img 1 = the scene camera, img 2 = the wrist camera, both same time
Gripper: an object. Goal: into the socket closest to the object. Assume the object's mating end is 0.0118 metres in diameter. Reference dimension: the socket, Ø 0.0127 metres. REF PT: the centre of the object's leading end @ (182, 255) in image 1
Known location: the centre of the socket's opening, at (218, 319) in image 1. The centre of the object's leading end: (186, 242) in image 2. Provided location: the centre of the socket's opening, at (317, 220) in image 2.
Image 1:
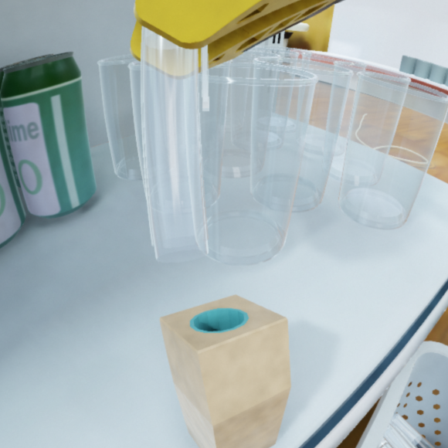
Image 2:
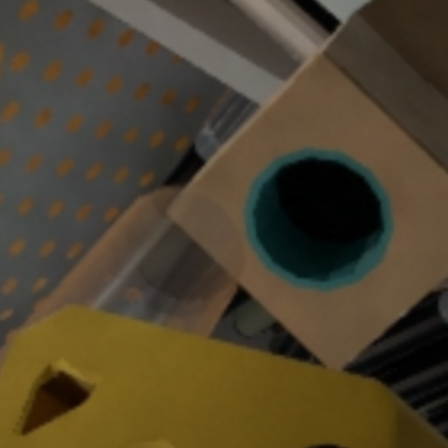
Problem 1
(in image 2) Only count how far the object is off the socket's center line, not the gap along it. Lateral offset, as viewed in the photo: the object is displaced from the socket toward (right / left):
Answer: Left

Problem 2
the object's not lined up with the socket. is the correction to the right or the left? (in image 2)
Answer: to the right

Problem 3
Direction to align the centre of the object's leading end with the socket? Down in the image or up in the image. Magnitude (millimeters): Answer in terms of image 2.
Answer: down, 2.8 mm

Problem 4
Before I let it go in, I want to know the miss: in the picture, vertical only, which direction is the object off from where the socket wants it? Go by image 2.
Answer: Up
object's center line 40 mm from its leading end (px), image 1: (169, 61)
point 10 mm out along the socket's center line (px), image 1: (214, 280)
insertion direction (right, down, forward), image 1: [0.05, 0.95, 0.31]
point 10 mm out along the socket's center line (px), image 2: (299, 253)
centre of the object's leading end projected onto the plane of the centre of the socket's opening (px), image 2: (230, 184)
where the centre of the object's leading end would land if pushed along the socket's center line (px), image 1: (194, 335)

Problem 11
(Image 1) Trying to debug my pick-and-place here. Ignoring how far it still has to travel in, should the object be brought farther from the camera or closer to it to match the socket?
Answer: Farther
